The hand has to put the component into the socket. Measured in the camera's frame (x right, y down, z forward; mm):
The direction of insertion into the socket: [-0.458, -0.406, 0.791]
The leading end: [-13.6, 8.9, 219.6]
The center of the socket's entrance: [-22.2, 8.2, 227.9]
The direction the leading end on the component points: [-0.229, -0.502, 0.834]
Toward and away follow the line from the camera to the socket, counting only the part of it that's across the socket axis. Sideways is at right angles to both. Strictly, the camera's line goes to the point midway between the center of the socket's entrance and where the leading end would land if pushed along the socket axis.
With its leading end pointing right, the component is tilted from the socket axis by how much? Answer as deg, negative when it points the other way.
+13.7
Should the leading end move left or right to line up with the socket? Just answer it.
left
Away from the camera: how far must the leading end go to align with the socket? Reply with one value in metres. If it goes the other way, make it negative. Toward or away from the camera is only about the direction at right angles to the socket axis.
+0.0003
